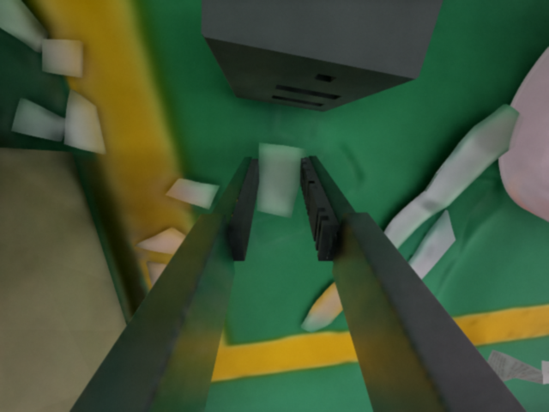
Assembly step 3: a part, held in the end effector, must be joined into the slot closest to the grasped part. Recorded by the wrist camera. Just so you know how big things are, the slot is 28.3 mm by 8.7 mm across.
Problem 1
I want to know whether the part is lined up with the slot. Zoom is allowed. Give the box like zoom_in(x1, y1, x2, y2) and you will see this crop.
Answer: zoom_in(130, 20, 370, 260)
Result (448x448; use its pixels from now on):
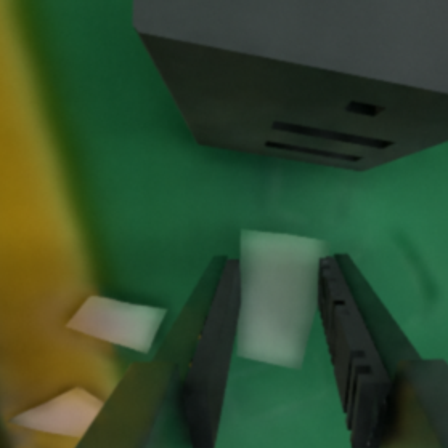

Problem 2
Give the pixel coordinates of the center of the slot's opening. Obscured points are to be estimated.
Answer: [331, 135]

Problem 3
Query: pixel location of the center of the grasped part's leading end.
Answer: [286, 234]

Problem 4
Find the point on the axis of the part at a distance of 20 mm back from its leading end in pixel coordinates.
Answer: [275, 311]

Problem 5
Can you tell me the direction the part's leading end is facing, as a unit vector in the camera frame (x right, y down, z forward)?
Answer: [0.14, -0.96, -0.25]

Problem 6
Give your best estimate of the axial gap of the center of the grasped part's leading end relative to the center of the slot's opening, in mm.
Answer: 23.4 mm

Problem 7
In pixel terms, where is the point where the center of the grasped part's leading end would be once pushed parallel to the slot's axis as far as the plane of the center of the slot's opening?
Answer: [301, 131]

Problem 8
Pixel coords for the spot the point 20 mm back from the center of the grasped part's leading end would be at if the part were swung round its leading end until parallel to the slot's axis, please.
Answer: [275, 310]

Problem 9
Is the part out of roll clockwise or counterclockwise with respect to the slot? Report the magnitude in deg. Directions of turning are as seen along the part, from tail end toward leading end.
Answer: Counterclockwise, 11°

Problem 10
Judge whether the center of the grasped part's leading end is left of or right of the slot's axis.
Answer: Left

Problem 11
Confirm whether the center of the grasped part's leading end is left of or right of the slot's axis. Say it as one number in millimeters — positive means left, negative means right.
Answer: 7.2

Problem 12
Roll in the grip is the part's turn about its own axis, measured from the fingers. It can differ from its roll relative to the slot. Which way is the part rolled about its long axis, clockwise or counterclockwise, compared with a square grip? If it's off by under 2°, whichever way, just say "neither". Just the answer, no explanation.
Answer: Counterclockwise

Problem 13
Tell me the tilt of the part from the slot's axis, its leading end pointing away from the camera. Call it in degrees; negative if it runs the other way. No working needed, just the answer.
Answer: 4
